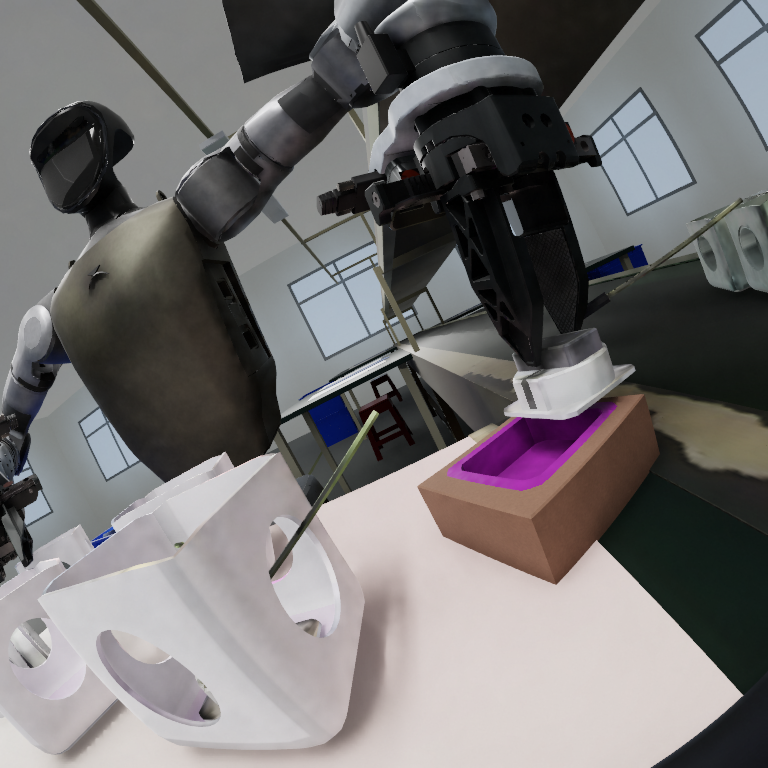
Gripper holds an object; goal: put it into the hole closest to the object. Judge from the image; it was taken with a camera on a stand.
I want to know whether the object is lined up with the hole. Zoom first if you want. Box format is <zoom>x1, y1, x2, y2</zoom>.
<zoom>330, 240, 720, 630</zoom>
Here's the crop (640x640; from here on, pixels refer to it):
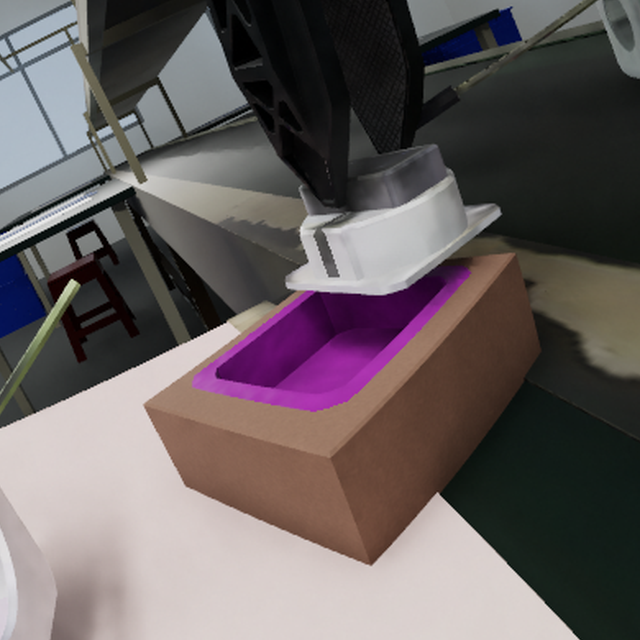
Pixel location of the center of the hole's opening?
(329, 328)
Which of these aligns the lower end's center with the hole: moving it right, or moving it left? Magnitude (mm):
left, 23.7 mm
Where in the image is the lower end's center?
(395, 254)
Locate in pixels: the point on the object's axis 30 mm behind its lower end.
(359, 151)
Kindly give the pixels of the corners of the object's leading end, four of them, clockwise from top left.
(278, 293), (392, 221), (510, 213), (397, 302)
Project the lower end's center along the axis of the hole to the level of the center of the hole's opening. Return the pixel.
(402, 274)
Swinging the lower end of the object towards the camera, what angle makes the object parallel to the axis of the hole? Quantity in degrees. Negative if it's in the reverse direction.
-1
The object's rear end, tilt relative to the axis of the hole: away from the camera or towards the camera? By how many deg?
away, 1°
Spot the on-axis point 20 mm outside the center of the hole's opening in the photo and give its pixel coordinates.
(301, 260)
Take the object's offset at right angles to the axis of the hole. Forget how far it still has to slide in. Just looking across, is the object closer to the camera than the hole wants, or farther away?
farther away
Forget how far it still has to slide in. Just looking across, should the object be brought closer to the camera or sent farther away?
closer
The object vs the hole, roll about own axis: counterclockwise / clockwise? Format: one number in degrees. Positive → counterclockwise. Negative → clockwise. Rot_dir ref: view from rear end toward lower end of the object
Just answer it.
-6
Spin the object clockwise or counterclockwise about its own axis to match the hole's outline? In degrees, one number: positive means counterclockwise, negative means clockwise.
6
